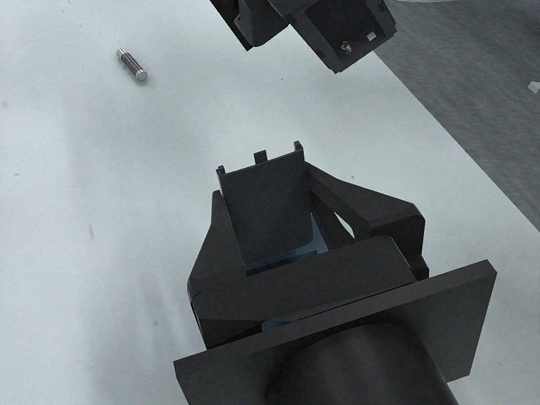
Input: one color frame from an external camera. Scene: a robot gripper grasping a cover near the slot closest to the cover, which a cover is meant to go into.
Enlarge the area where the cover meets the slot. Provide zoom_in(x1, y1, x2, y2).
zoom_in(180, 80, 400, 300)
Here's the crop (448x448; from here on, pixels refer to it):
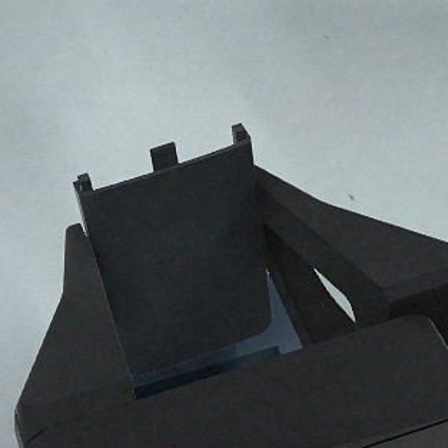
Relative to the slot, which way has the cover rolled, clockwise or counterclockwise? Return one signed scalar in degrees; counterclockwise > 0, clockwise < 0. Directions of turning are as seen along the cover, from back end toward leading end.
0
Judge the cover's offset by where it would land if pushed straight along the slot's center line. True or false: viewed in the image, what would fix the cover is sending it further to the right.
True
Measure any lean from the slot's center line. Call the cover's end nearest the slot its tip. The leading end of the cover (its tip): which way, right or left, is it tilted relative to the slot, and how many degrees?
Right, 9°
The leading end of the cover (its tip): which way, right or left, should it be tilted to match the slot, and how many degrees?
Left, 9°
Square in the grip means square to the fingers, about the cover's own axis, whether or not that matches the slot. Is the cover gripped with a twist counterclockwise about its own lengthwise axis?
Yes
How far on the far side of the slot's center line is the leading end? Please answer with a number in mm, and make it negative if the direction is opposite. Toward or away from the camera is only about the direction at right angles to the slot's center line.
1
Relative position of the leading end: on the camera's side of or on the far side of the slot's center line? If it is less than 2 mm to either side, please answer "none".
none
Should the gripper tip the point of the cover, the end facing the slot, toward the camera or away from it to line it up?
Away from it
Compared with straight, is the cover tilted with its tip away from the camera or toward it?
It's tilted with its tip toward the camera.
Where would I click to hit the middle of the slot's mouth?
[210, 378]
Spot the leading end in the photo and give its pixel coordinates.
[199, 350]
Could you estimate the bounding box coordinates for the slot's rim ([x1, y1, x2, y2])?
[132, 348, 284, 407]
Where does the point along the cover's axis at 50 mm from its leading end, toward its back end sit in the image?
[168, 190]
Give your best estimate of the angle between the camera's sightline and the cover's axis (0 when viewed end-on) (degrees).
43 degrees
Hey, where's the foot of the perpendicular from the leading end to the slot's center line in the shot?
[211, 353]
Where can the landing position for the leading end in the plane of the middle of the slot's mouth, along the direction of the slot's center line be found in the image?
[198, 375]
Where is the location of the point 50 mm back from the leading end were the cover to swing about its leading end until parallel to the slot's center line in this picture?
[204, 218]
